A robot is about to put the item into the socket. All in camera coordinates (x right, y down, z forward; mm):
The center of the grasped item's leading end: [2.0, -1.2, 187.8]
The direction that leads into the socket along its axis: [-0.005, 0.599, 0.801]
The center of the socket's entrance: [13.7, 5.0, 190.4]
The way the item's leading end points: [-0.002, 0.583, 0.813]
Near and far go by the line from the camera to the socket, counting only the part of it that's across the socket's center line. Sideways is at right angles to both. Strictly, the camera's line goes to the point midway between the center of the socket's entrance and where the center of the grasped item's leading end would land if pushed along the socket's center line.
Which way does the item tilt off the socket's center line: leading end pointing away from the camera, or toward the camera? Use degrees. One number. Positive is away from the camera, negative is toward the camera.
1.1
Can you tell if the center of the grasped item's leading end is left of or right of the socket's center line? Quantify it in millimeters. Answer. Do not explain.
left, 11.9 mm
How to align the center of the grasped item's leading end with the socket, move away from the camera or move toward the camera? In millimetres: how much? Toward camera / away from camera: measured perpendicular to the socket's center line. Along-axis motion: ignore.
toward, 2.5 mm
